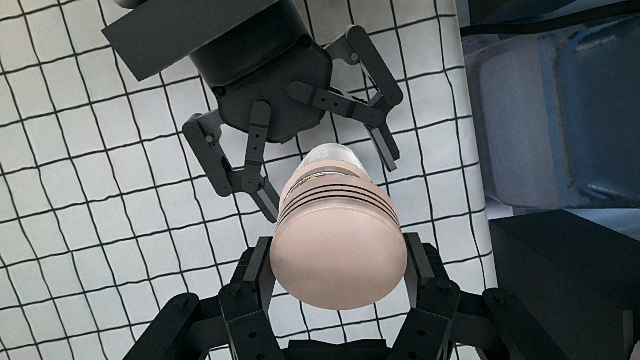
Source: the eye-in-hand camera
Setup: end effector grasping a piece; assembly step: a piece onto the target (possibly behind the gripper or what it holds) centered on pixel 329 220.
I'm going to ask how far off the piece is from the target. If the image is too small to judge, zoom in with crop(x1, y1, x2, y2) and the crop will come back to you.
crop(200, 130, 430, 360)
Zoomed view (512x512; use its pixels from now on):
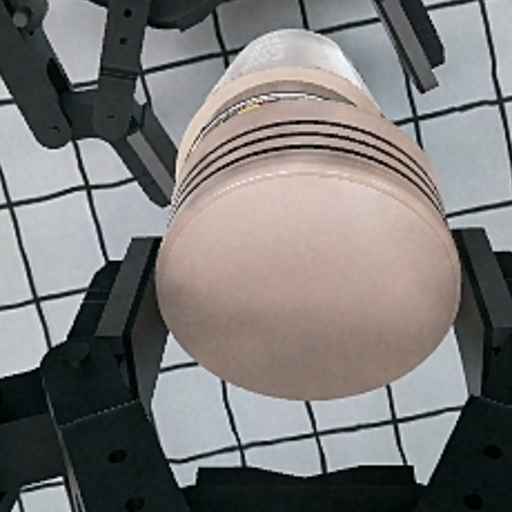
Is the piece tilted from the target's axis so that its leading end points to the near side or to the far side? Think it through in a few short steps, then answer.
Leading end at (307, 217)
20 mm back along its center line: (307, 274)
If it were straight, that would be at (307, 246)
The difference has a component of 30.0 px to the far side
At about 4.53 px/mm, that's 30.0 / 4.53 = 6.6 mm
Its back end leans asin(6.6 / 20) = 19° that way, so its leading end points to the near side
So: Near side
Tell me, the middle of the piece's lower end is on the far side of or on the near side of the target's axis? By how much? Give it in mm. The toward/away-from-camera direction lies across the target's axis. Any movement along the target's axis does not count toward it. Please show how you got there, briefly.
Leading end at (307, 217), target at (288, 200)
Gap along the axis ≈ 13.1 mm
Pushed straight on, it lands at (306, 202)
Its miss has a component of 1.2 px to the far side
Scale that way ≈ 3.88 px/mm
Offset = 1.2 / 3.88 = 0.3 mm
So: Far side, 0.3 mm
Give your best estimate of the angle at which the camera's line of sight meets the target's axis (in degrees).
16°
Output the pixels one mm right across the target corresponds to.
4.0
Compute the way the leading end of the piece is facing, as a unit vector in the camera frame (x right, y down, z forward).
[0.04, -0.49, 0.87]
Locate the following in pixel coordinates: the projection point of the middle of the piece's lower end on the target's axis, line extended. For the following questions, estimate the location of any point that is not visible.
(287, 216)
